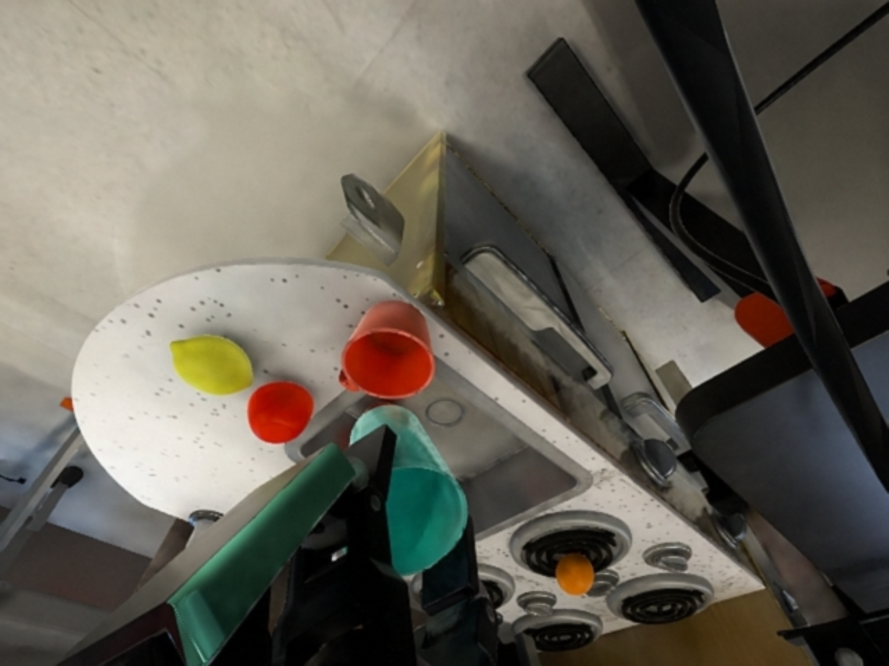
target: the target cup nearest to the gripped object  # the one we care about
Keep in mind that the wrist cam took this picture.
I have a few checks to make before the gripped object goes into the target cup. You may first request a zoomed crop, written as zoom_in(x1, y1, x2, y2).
zoom_in(230, 210, 590, 570)
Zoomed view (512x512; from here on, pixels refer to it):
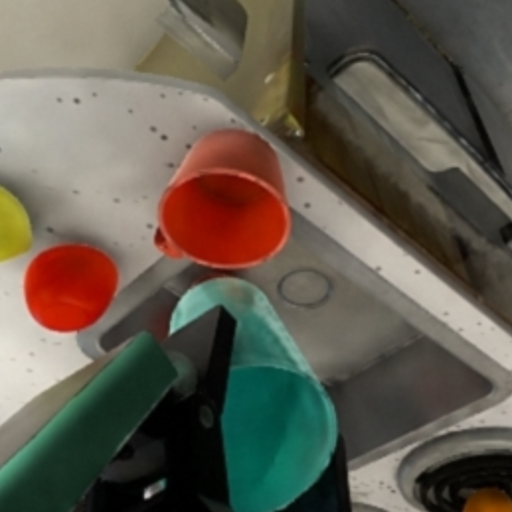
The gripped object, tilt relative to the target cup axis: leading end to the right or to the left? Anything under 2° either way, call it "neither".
left
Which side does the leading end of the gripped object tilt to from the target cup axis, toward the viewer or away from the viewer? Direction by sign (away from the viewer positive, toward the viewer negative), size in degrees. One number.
24
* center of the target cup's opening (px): (224, 223)
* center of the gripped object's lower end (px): (222, 322)
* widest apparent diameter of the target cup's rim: 124 px
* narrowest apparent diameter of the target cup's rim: 91 px
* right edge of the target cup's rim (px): (285, 232)
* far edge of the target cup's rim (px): (218, 265)
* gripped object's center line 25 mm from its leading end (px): (230, 360)
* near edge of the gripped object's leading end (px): (225, 275)
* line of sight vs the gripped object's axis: 29°
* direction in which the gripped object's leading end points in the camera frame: [-0.24, -0.25, 0.94]
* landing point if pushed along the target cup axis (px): (236, 222)
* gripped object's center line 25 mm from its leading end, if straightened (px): (213, 383)
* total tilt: 26°
